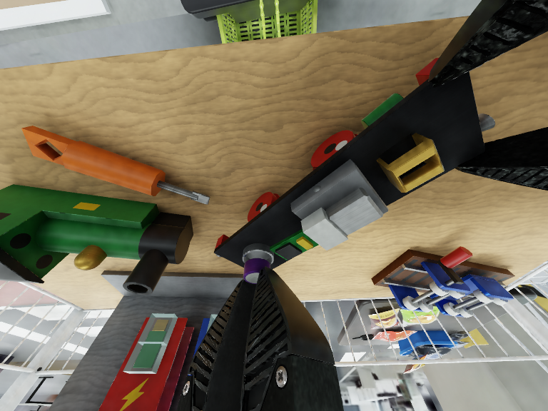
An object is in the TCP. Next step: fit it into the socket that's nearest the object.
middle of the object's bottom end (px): (257, 264)
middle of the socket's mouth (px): (258, 259)
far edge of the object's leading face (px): (256, 270)
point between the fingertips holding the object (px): (258, 273)
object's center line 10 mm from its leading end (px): (256, 278)
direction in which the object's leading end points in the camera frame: [-0.03, -0.65, 0.76]
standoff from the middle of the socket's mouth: 3.8 mm
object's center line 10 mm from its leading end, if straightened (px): (256, 278)
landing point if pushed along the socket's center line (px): (257, 259)
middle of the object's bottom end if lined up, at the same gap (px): (257, 264)
